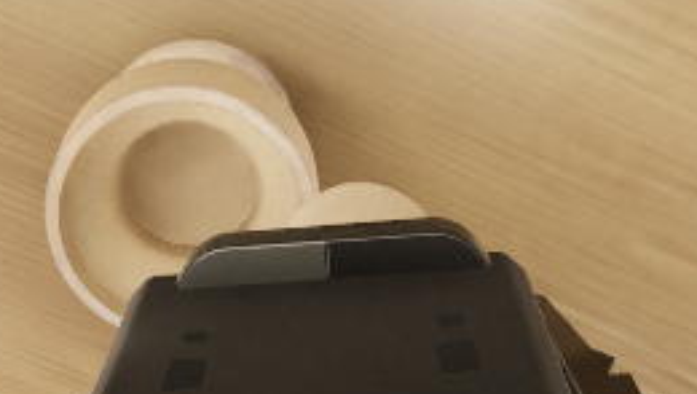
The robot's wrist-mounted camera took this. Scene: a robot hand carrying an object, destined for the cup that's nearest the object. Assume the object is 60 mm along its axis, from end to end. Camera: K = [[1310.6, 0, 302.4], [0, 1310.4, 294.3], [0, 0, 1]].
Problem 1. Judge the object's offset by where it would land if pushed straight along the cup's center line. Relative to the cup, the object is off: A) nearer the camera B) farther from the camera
A
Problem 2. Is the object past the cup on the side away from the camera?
No
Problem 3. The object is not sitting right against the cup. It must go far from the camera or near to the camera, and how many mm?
Far from the camera, by 2.4 mm.
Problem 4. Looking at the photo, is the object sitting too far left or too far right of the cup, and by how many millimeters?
Too far right, 29.5 mm
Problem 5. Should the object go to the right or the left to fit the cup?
It should go to the left.
